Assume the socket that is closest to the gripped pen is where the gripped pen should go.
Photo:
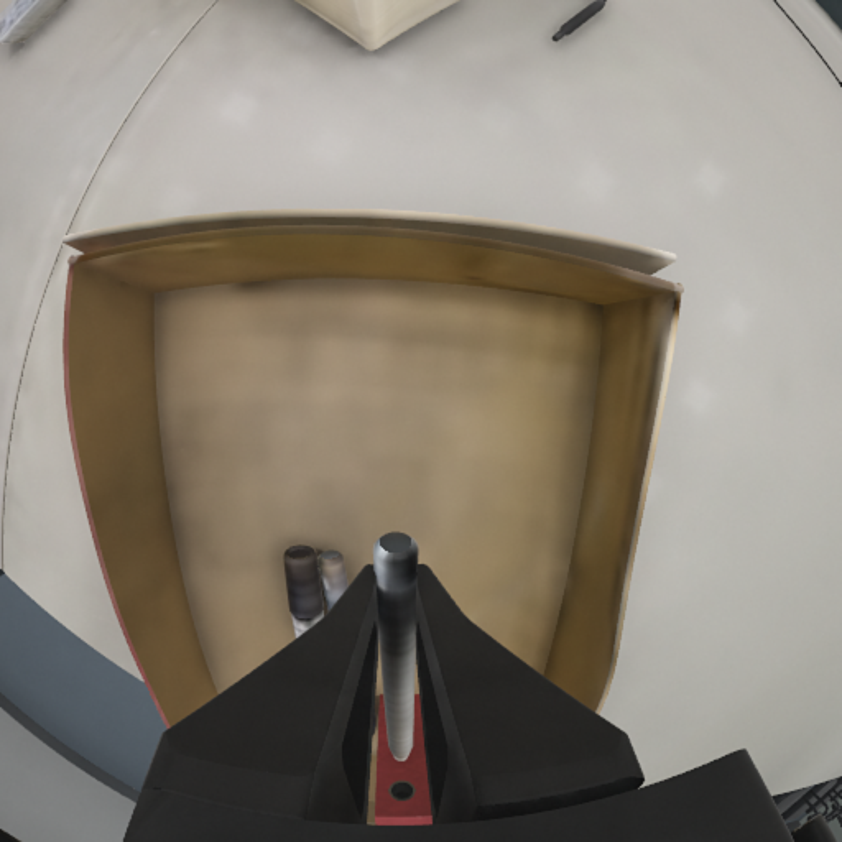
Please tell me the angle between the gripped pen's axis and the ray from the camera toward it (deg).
20
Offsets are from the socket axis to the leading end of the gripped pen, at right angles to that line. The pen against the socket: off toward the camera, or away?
away
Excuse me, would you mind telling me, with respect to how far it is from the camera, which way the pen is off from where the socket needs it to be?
Too far from the camera
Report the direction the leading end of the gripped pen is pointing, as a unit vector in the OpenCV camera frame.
[-0.02, 0.91, 0.42]
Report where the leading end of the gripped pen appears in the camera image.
(401, 756)
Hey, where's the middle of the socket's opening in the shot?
(402, 790)
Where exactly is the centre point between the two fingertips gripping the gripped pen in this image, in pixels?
(396, 581)
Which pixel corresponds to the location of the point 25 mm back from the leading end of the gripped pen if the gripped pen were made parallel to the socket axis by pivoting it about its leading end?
(399, 727)
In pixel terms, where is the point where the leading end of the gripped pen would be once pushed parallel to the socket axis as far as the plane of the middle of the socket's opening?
(402, 787)
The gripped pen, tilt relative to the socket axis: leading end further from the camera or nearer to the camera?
further
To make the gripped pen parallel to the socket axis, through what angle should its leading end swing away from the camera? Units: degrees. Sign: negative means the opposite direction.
-13
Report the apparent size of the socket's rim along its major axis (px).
22
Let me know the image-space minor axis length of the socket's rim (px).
17
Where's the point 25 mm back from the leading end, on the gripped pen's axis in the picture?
(400, 737)
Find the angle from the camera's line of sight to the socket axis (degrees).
28
